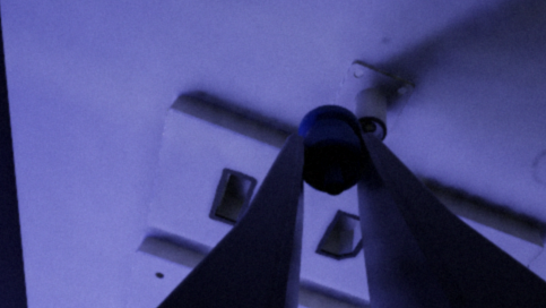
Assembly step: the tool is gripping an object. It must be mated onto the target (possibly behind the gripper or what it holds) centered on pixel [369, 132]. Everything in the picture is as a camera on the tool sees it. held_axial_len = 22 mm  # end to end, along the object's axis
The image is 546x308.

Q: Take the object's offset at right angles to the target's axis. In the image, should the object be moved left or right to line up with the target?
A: Right

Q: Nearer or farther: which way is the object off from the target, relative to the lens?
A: Nearer

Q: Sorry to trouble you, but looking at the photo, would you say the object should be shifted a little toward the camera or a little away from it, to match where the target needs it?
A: away

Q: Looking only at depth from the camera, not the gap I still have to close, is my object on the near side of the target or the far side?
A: It's on the near side.

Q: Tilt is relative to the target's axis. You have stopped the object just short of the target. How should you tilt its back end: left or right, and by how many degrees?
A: Left, 9°

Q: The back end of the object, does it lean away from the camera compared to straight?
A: No
